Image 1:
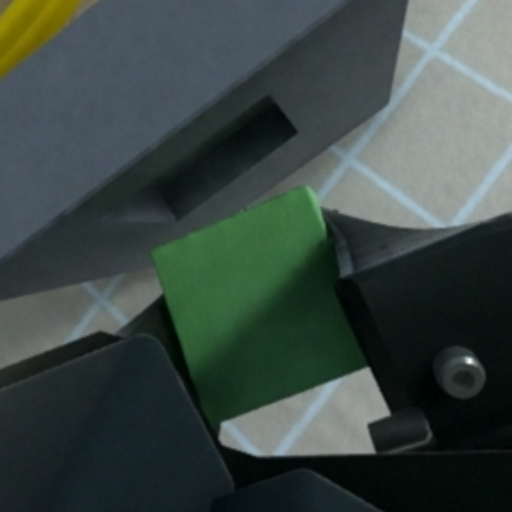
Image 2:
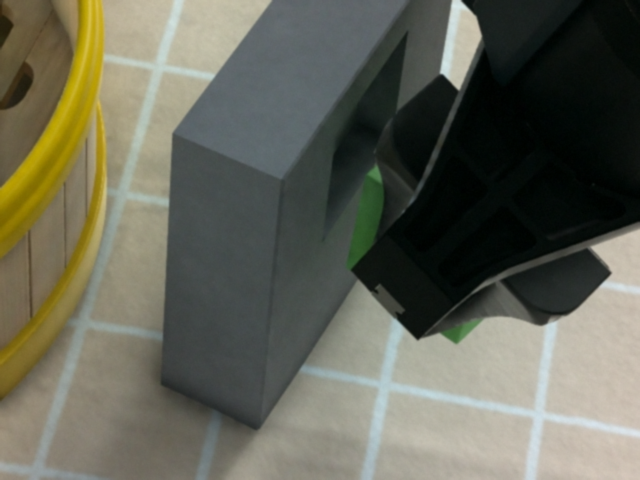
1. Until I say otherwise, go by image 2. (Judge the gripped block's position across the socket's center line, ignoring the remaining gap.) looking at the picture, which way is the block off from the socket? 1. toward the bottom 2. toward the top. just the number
1
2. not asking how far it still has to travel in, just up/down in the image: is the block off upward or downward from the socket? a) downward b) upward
a
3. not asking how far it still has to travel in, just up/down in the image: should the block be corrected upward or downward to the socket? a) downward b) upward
b
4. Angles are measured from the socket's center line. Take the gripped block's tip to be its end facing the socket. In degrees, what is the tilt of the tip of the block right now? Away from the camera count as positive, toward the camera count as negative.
+7°
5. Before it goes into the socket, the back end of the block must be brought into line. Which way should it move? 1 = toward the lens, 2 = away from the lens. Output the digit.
2
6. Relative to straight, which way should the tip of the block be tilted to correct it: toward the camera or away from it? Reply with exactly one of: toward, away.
toward
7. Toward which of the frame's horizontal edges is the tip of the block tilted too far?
Toward the top edge
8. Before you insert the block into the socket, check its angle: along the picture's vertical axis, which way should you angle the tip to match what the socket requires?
Down
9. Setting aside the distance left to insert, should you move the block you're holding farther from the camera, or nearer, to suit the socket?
Nearer
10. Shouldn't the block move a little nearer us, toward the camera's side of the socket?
Yes
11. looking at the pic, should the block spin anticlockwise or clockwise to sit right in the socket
anticlockwise
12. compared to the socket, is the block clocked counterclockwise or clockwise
clockwise
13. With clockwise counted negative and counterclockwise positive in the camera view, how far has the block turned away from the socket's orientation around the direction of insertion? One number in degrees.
-2°
